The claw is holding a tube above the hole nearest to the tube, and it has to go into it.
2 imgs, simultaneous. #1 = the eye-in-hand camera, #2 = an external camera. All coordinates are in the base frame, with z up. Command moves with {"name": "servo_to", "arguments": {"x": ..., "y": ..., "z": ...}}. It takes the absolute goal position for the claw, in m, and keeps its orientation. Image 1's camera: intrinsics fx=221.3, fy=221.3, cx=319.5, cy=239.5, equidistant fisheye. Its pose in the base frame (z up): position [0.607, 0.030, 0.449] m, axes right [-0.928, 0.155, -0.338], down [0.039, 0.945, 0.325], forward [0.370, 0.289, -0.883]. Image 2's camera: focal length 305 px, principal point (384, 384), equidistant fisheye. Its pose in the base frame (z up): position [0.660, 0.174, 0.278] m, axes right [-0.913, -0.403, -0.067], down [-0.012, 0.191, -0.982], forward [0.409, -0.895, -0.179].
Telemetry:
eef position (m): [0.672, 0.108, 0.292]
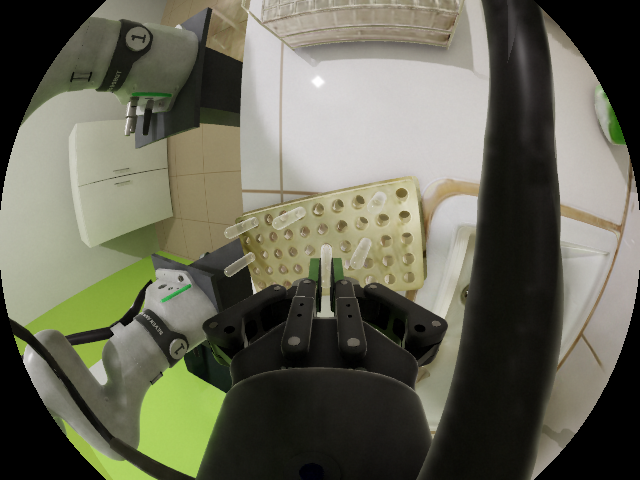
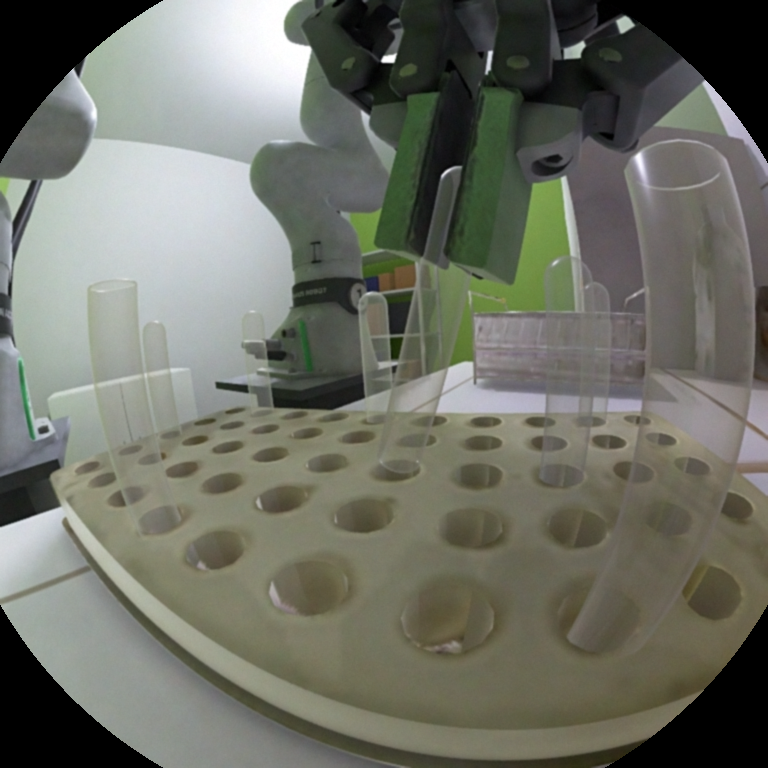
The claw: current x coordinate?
0.672 m

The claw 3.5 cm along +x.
{"name": "servo_to", "arguments": {"x": 0.707, "y": 0.108, "z": 0.292}}

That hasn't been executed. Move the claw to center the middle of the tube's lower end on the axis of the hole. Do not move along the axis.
{"name": "servo_to", "arguments": {"x": 0.672, "y": 0.108, "z": 0.292}}
